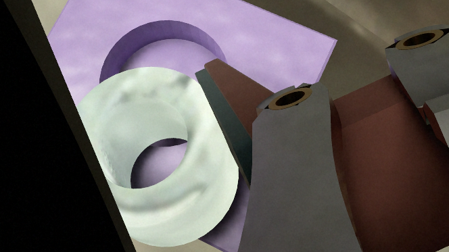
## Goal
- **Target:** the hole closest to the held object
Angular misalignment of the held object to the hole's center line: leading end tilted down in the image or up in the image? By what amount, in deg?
down, 10°
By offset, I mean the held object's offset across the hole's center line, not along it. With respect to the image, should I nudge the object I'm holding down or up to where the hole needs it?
up
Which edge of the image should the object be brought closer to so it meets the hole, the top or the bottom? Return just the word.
top
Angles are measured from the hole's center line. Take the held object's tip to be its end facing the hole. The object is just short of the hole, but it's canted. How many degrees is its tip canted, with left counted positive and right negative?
-6°
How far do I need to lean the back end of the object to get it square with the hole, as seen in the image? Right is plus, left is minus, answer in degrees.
6°
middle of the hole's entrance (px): (164, 81)
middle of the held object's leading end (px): (169, 175)
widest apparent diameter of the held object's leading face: 141 px
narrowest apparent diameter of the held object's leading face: 129 px
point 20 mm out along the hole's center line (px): (153, 60)
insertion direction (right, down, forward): [0.06, 0.24, 0.97]
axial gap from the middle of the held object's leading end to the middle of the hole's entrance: 0.0112 m
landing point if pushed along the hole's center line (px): (174, 179)
